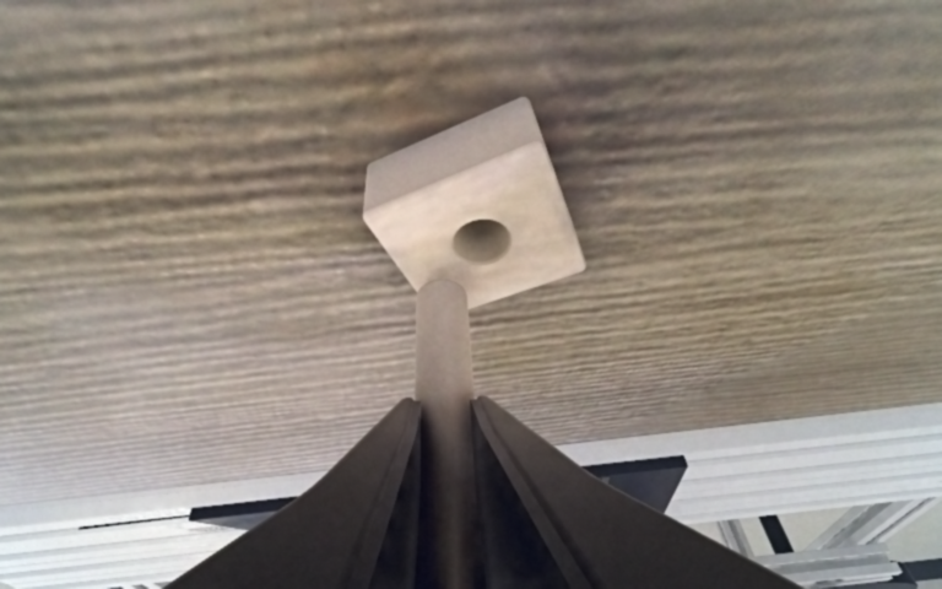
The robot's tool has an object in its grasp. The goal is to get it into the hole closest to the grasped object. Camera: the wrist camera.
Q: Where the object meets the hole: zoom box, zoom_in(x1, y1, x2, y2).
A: zoom_in(280, 150, 600, 470)
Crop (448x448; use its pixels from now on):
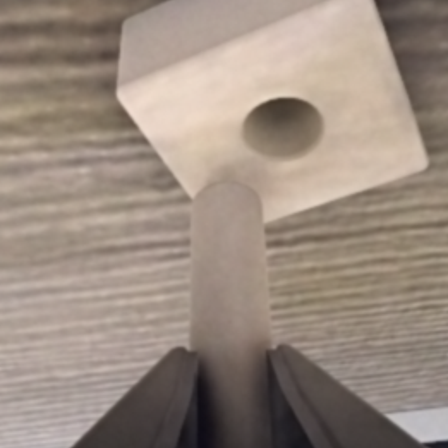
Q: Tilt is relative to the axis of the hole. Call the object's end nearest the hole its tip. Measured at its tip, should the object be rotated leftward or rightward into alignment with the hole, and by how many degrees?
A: Leftward, 2°
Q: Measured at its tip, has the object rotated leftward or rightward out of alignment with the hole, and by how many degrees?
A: Rightward, 2°
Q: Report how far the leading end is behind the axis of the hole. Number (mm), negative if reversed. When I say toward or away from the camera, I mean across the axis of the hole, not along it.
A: 7.9
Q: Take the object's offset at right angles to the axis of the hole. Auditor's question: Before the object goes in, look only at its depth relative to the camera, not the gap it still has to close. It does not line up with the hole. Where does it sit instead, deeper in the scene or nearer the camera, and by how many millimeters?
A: Deeper in the scene, 7.9 mm
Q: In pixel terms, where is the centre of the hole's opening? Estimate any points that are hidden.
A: (283, 132)
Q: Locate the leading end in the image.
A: (227, 203)
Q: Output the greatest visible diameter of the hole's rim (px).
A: 81 px
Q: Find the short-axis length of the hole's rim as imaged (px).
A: 61 px
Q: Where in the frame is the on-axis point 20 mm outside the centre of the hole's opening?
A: (302, 261)
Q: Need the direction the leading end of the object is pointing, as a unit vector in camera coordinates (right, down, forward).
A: [-0.05, -0.73, 0.68]
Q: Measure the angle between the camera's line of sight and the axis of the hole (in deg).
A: 41°
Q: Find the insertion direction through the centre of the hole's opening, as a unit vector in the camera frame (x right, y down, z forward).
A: [-0.08, -0.72, 0.69]
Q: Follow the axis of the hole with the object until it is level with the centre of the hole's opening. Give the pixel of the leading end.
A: (225, 185)
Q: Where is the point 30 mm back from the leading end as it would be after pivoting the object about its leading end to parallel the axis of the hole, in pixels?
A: (240, 426)
